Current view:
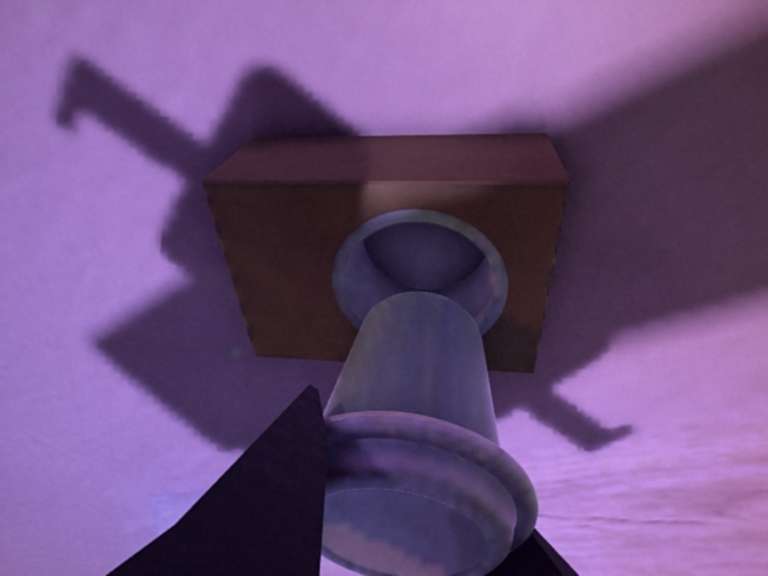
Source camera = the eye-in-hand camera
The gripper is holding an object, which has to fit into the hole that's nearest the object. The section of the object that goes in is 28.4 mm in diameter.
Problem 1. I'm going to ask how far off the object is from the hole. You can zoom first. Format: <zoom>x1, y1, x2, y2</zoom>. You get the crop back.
<zoom>170, 106, 640, 576</zoom>
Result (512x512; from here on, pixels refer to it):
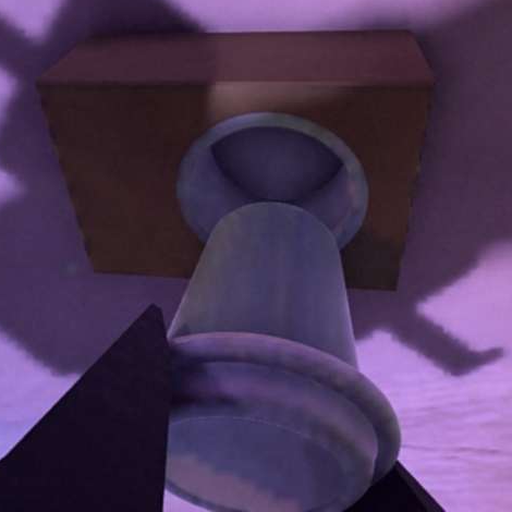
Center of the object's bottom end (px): (273,249)
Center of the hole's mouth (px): (269,200)
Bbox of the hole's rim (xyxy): [189, 125, 354, 261]
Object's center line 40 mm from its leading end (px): (247,459)
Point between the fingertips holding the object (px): (256,386)
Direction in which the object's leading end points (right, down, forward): [0.15, -0.59, 0.80]
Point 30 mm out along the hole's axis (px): (252,323)
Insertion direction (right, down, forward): [0.14, -0.58, 0.80]
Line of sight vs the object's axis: 42°
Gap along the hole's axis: 4 mm
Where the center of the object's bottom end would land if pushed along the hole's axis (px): (274,236)
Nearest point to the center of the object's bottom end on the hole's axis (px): (267,213)
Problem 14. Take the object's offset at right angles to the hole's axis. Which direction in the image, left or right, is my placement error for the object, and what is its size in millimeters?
Right, 2 mm
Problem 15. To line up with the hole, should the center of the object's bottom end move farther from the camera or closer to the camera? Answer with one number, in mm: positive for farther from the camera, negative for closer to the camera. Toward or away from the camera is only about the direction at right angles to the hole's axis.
-9
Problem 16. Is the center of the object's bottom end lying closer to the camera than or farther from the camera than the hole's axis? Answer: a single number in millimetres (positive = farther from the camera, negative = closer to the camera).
9
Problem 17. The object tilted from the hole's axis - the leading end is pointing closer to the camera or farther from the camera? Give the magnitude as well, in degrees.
Closer, 1°
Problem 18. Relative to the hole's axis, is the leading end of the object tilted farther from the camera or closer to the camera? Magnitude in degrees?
Closer, 1°
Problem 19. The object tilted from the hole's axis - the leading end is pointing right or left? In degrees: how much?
0°
